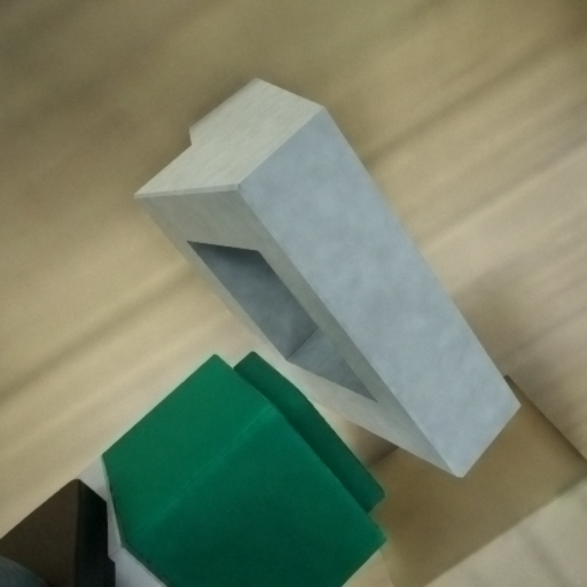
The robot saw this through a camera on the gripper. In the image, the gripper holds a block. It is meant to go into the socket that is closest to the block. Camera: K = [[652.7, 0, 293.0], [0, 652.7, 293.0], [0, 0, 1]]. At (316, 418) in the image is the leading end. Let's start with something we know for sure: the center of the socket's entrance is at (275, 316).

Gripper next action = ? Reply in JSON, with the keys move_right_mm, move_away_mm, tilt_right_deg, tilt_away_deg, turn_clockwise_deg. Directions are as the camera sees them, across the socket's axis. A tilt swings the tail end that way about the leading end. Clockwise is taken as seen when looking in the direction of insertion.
{"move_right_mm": -18.2, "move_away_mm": 5.0, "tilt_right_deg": 4, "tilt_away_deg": -6, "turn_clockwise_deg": 2}
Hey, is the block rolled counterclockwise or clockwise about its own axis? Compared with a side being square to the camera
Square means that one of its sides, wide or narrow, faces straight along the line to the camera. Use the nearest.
Clockwise
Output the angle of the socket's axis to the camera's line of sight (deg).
76.8°
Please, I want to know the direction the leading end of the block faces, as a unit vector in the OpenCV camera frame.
[0.74, -0.65, 0.16]
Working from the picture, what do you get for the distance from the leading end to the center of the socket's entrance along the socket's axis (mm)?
9.3 mm
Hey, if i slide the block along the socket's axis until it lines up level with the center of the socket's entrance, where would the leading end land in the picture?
(351, 380)
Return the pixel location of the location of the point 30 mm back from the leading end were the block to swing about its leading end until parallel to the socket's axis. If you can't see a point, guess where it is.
(191, 554)
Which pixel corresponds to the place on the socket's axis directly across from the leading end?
(240, 350)
